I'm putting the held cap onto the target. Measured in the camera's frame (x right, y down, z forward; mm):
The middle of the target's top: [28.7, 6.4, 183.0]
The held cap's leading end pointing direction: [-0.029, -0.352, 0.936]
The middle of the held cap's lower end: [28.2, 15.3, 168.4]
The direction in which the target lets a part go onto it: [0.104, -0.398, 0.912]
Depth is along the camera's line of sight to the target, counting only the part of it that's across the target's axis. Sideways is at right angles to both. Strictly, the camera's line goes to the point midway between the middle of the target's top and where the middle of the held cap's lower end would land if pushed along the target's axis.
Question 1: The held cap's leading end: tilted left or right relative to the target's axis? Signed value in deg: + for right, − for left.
-8.0
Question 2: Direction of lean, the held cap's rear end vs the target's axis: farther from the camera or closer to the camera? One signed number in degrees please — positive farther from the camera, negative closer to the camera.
-1.8
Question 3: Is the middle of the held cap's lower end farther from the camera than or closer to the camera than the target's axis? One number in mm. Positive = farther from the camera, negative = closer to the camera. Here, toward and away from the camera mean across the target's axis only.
2.4
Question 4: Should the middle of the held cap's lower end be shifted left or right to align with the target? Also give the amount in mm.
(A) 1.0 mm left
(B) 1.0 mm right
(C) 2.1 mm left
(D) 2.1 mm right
A
